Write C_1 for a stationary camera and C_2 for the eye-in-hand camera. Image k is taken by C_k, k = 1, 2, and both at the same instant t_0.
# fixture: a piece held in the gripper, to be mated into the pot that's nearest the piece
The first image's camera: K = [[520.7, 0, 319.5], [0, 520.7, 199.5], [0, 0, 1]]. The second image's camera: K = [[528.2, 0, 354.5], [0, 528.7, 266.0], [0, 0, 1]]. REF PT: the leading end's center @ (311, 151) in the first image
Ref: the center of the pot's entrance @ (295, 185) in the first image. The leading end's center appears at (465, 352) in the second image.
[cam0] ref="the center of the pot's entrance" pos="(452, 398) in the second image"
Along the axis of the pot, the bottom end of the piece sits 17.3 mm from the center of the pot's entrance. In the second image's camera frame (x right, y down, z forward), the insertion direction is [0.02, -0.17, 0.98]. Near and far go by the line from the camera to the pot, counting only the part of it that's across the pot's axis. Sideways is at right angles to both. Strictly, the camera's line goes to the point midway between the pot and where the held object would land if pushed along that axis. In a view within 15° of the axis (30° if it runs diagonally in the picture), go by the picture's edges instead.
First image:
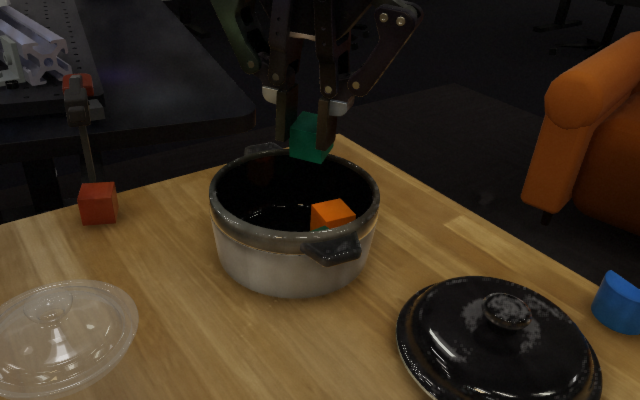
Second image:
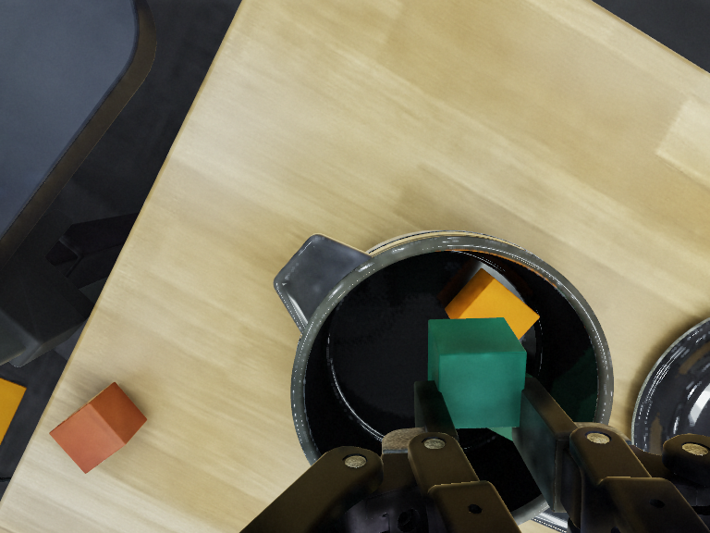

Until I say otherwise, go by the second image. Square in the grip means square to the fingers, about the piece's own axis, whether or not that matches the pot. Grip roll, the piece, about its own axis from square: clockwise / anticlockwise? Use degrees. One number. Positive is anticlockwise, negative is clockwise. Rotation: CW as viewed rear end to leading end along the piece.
0
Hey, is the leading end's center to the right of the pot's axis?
Yes
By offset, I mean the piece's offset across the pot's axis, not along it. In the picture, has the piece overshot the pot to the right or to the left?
It has overshot to the right.
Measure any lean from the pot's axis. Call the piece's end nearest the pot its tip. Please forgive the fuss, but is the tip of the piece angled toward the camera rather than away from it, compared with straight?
Yes
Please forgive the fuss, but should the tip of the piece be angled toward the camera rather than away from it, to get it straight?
No
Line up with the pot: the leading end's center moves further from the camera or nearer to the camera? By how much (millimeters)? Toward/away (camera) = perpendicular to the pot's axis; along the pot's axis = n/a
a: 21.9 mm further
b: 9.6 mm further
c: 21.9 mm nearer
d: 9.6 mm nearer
a
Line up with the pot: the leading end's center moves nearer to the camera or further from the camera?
Further
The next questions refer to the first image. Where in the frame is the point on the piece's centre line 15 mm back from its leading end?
(311, 134)
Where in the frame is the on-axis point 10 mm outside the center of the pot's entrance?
(296, 173)
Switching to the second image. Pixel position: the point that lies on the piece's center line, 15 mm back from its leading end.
(474, 374)
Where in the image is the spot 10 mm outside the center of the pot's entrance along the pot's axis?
(456, 410)
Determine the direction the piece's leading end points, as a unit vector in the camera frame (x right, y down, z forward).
[0.01, -0.31, 0.95]
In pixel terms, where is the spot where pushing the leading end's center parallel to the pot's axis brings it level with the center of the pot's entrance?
(456, 336)
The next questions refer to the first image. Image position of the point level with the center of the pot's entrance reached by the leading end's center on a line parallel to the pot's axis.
(310, 172)
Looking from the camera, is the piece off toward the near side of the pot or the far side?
Far side
